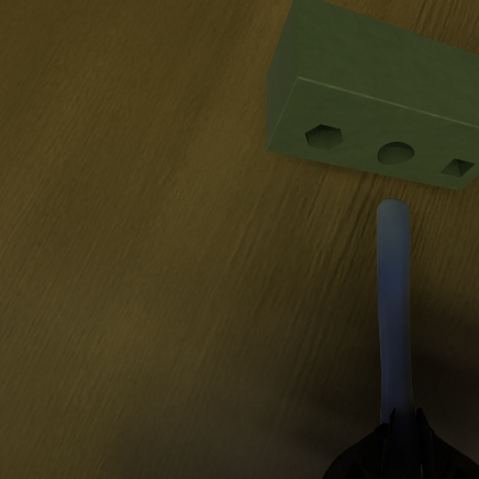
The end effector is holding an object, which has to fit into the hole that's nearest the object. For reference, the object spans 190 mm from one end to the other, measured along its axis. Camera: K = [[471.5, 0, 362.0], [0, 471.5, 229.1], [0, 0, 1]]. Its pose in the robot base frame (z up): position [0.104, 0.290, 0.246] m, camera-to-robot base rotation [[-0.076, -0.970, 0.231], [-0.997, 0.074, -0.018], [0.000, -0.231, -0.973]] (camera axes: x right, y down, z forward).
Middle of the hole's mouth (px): (395, 154)
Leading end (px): (392, 203)
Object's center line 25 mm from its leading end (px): (393, 253)
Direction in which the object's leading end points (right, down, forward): [0.01, -0.89, 0.45]
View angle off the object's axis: 60°
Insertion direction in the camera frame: [-0.07, -0.88, 0.47]
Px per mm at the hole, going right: 2.2
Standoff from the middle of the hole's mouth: 19.5 mm
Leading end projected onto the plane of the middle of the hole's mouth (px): (387, 167)

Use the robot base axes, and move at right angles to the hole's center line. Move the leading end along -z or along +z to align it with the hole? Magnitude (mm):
9.8 mm +z

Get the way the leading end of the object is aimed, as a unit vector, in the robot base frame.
[0.97, -0.08, -0.23]

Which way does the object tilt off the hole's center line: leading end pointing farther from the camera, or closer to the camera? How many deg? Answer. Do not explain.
1° closer

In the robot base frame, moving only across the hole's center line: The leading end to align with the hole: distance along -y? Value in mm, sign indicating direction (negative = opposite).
3.0

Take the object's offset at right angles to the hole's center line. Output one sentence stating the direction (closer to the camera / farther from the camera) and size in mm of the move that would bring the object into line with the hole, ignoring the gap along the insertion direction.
Move it 9.7 mm closer to the camera.

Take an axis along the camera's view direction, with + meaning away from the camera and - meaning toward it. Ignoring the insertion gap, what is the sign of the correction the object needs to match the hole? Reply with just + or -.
-
